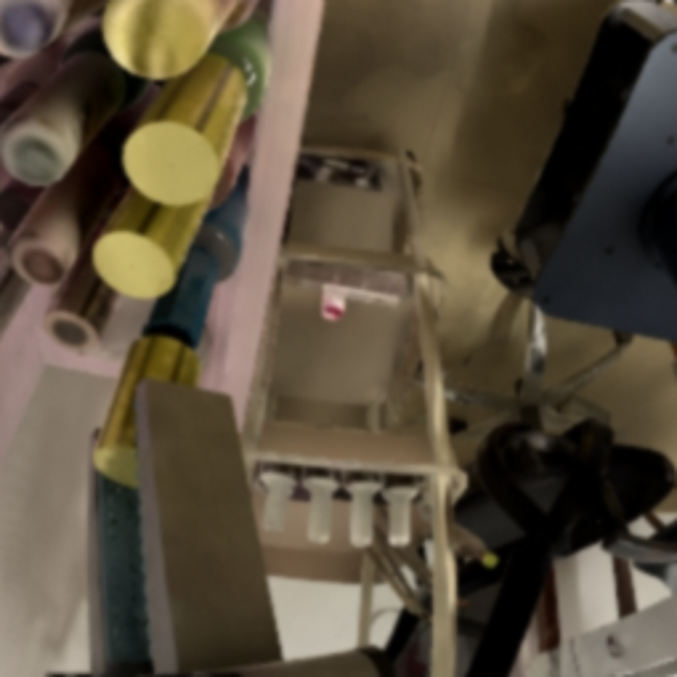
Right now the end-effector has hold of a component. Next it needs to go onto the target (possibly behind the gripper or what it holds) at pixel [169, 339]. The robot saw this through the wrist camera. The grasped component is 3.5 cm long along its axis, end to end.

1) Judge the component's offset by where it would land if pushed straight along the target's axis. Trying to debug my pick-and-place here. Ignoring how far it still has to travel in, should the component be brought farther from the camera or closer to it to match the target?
Closer

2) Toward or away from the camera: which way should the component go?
Toward the camera

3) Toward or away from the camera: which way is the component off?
Away from the camera

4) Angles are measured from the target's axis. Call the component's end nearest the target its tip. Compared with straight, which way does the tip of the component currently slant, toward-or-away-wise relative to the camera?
Away from the camera
